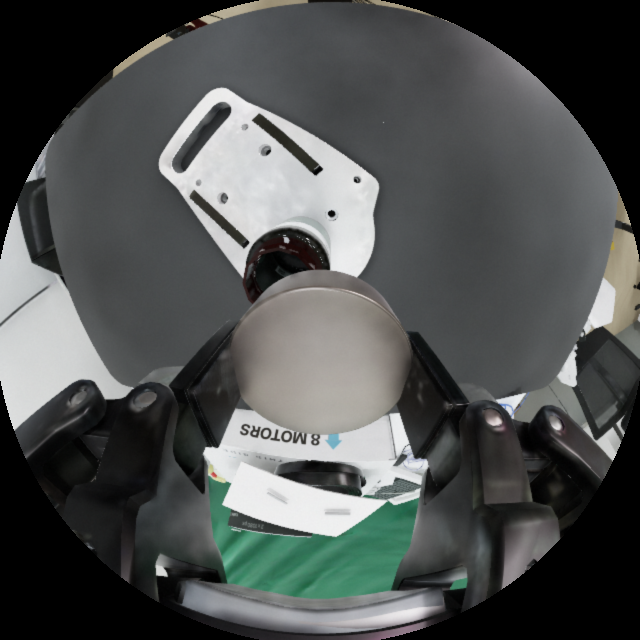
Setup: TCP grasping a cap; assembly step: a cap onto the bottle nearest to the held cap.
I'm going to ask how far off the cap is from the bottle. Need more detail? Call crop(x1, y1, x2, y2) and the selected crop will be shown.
crop(170, 180, 480, 490)
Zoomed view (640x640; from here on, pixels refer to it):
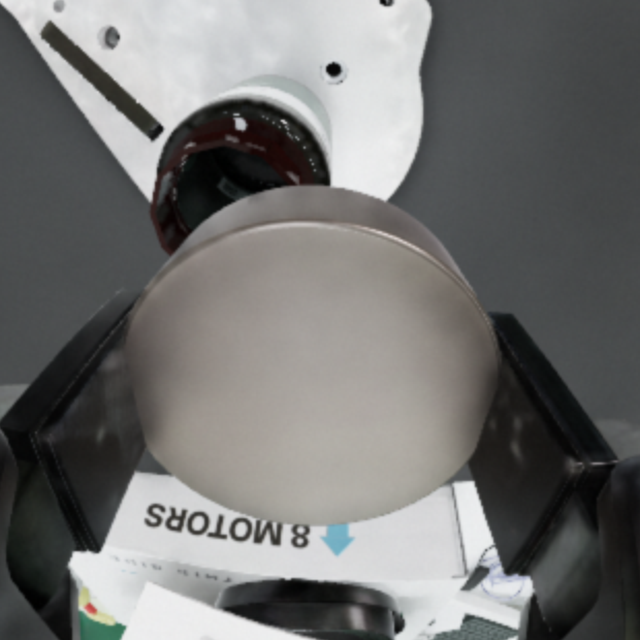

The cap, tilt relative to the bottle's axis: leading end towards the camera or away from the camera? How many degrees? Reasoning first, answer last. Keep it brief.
Leading end at (312,343)
10 mm back along its center line: (309,379)
If it were straight, that would be at (309,384)
The difference has a component of 5.3 px towards the camera
At about 4.9 px/mm, that's 5.3 / 4.9 = 1.1 mm
Its tail end leans asin(1.1 / 10) = 6° that way, so its leading end points away from the camera
Answer: away, 6°

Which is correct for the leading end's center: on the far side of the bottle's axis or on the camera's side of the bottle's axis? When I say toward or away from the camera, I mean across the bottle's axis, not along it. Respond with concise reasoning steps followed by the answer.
Leading end at (312,343), bottle at (224,217)
Gap along the axis ≈ 64.7 mm
Pushed straight on, it lands at (321,203)
Its miss has a component of 42.4 px towards the camera
Scale that way ≈ 3.11 px/mm
Offset = 42.4 / 3.11 = 13.6 mm
Answer: camera's side
